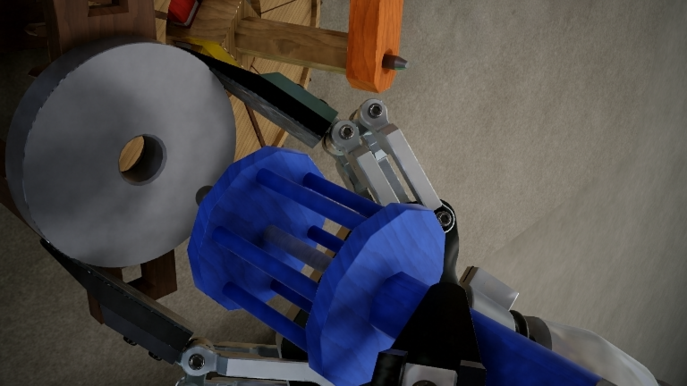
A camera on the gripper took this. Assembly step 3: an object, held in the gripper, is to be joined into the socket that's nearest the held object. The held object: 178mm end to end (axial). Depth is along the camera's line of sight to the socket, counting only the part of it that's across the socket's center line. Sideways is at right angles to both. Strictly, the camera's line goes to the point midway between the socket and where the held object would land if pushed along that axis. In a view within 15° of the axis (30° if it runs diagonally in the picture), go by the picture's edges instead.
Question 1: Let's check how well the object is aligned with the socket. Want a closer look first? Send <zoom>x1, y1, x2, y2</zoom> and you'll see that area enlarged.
<zoom>70, 70, 270, 270</zoom>
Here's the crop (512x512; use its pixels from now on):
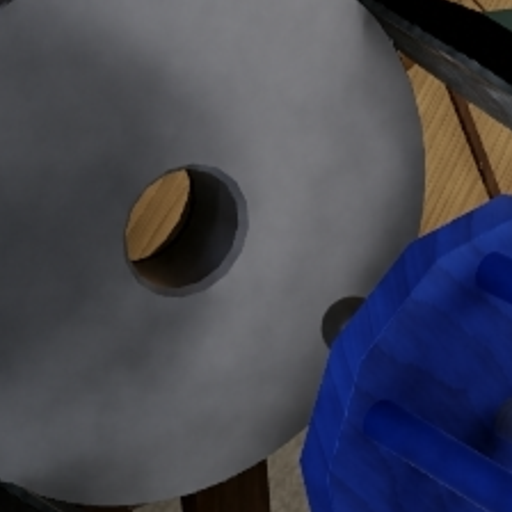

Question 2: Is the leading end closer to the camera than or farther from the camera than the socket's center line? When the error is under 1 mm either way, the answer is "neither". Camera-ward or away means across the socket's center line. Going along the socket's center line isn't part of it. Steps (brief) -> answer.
Leading end at (334, 316), socket at (187, 230)
Gap along the axis ≈ 30.7 mm
Pushed straight in, it lands at (201, 240)
Its miss has a component of 17.2 px farther from the camera
Scale that way ≈ 6.25 px/mm
Offset = 17.2 / 6.25 = 2.8 mm
Answer: farther

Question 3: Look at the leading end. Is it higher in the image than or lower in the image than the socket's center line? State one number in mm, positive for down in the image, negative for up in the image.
0.2

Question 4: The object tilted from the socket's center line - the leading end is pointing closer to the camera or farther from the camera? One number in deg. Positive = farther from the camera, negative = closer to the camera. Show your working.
If it were straight, the object would be seen about 41° from end-on
It's seen about 44° from end-on
Its rear end leans 44 - 41 = 3° farther from the camera, so its leading end points closer to the camera
Answer: -3

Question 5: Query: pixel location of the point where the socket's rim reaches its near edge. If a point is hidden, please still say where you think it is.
(138, 202)

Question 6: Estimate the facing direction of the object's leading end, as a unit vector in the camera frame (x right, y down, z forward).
[-0.74, -0.35, 0.57]

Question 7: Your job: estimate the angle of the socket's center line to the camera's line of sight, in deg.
36

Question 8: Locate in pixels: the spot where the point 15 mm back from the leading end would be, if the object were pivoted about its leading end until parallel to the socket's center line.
(408, 359)
